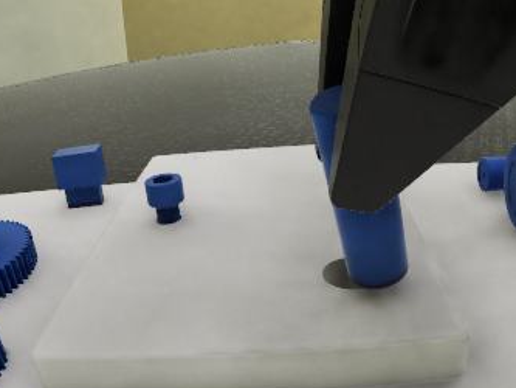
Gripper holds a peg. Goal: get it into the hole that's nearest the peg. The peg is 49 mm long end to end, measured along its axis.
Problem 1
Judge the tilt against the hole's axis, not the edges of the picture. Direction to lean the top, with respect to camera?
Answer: Away from the camera.
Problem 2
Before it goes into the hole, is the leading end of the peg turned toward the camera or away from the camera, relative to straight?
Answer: away
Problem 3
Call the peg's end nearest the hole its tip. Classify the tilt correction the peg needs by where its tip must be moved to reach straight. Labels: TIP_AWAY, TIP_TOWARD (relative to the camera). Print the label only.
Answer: TIP_TOWARD
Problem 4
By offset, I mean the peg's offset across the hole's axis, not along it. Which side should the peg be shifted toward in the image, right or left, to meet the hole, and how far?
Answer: Left, 6.6 mm
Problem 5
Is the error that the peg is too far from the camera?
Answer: No
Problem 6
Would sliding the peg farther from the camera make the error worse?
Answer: No
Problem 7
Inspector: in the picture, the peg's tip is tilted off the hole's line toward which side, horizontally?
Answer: Right
